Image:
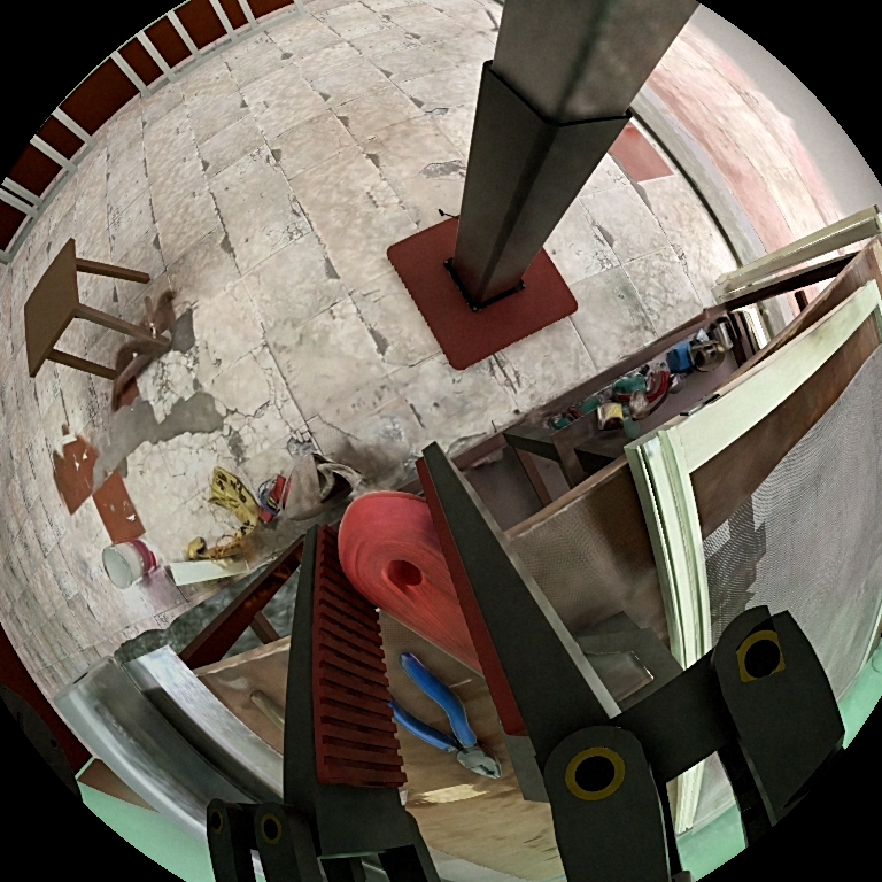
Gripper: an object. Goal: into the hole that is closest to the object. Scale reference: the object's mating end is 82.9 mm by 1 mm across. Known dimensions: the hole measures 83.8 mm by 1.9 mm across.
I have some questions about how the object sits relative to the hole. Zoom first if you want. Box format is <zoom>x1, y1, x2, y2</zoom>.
<zoom>290, 402, 770, 882</zoom>
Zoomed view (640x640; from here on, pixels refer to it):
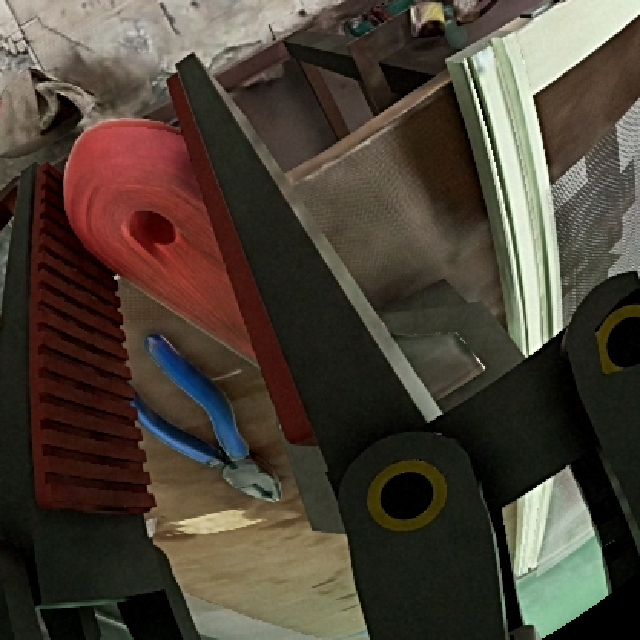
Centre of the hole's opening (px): (408, 416)
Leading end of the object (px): (408, 415)
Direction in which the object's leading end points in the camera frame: [0.57, 0.74, 0.36]
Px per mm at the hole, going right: 2.1
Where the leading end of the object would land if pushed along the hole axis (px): (410, 418)
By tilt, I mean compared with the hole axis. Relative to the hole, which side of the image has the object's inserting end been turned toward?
Right
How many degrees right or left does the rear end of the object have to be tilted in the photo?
6.7° right.
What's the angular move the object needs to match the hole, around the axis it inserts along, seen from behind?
2.2 degrees counterclockwise
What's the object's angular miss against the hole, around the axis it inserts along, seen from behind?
2.2 degrees clockwise
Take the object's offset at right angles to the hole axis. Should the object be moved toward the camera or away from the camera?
away from the camera
